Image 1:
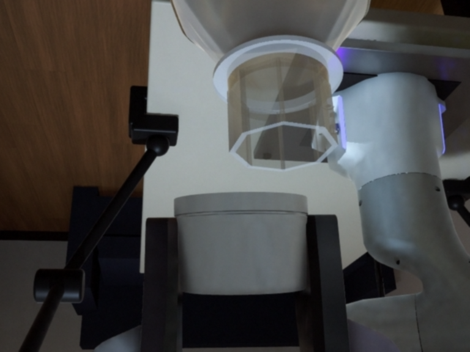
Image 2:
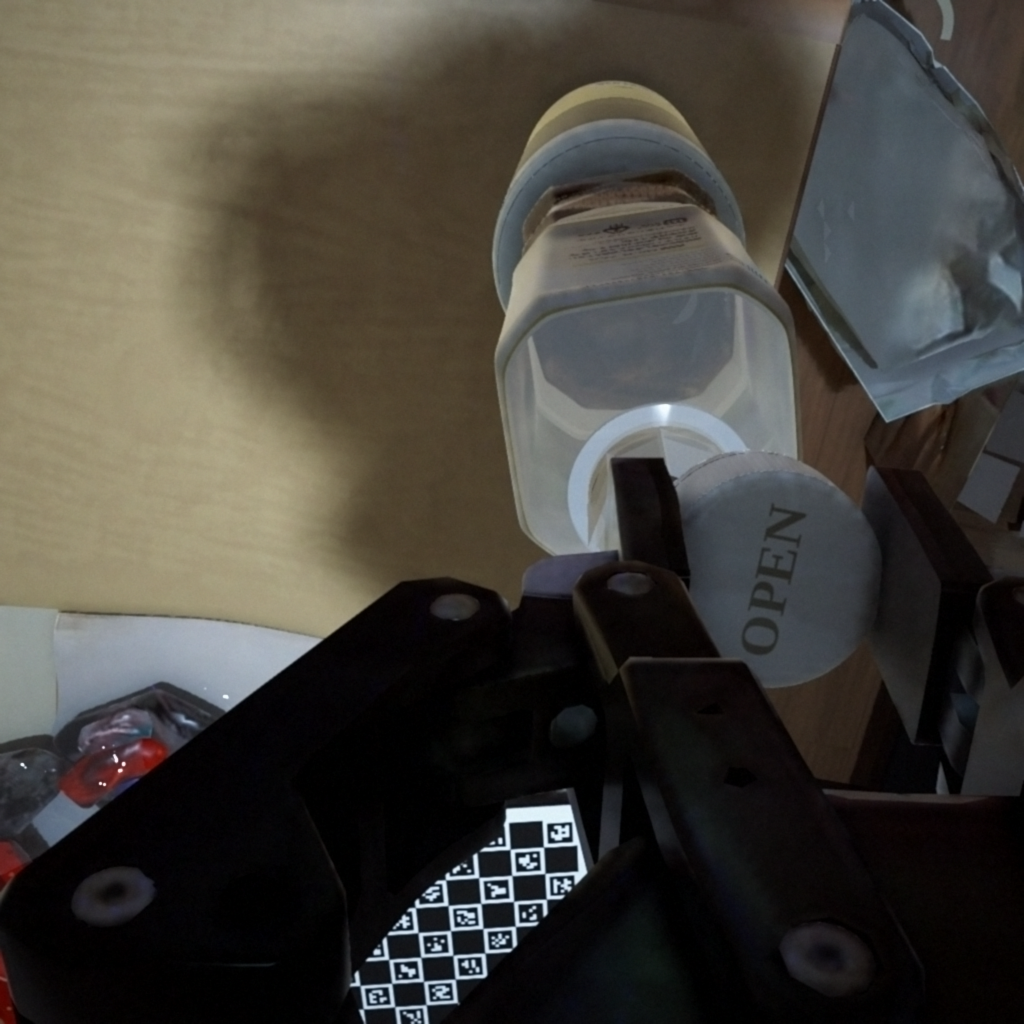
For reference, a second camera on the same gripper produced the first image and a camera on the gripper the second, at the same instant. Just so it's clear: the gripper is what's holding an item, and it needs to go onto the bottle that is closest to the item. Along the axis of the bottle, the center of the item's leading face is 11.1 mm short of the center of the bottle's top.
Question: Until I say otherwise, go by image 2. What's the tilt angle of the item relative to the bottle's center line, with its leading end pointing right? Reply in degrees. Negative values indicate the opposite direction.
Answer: -5
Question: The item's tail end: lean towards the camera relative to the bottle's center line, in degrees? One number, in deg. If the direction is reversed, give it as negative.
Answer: 15
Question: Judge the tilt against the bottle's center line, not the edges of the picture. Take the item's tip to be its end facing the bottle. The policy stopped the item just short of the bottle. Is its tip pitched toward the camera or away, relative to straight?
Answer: Its tip is pitched away from the camera.
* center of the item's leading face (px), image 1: [240, 198]
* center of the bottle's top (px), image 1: [282, 148]
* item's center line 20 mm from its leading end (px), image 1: [242, 285]
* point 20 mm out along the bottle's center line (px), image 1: [289, 228]
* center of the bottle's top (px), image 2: [670, 541]
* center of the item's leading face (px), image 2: [748, 553]
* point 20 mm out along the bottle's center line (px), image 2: [680, 599]
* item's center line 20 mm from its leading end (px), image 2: [772, 577]
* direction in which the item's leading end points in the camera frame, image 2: [0.04, -0.13, 0.99]
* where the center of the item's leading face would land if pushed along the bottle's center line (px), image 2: [739, 523]
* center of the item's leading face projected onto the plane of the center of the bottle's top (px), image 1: [238, 156]
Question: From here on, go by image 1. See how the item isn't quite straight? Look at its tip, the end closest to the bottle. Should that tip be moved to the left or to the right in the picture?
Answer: Left
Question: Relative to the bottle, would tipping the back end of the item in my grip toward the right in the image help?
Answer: Yes
